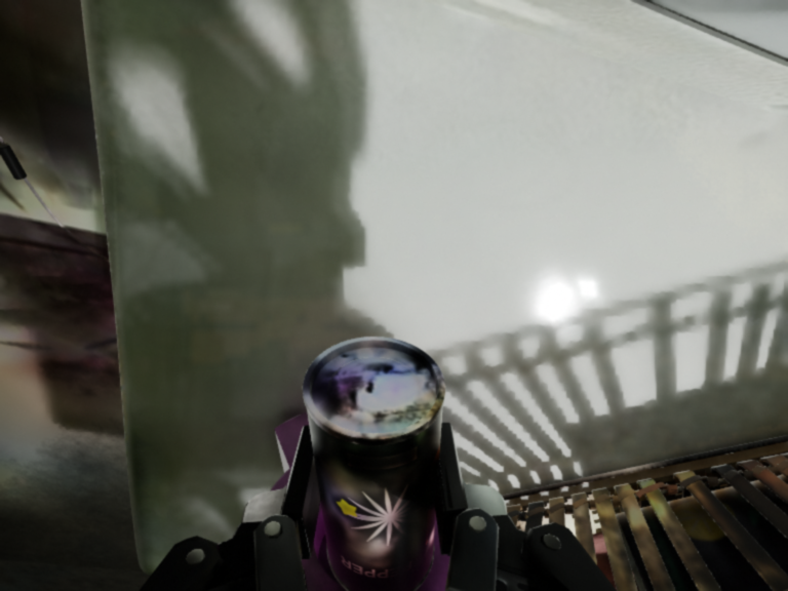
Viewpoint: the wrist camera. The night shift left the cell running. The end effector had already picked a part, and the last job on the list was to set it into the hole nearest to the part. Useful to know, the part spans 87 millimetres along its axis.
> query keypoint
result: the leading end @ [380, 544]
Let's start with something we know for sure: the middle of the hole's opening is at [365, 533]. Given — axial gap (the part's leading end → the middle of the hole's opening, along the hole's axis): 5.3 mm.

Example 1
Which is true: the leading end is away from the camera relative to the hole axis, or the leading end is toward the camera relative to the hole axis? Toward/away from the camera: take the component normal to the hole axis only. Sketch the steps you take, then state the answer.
Leading end at [380, 544], hole at [365, 533]
Gap along the axis ≈ 5.3 mm
Pushed straight in, it lands at [380, 550]
Its miss has a component of 18.0 px toward the camera
Scale that way ≈ 2.49 px/mm
Offset = 18.0 / 2.49 = 7.2 mm
So: Toward
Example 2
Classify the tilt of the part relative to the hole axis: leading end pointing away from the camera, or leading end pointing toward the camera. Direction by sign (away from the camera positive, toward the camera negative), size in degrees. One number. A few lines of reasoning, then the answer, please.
If it were straight, the part would be seen about 25° from end-on
It's seen about 29° from end-on
Its back end leans 29 - 25 = 4° away from the camera, so its leading end points toward the camera
So: -4
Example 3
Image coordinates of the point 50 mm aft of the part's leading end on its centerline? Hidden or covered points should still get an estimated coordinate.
[376, 463]
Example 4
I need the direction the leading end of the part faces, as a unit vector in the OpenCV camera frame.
[0.01, 0.83, 0.55]
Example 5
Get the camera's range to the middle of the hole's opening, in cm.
22.1 cm
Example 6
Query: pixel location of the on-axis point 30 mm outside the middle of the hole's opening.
[363, 494]
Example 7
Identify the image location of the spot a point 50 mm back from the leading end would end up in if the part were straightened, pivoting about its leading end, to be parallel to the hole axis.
[379, 473]
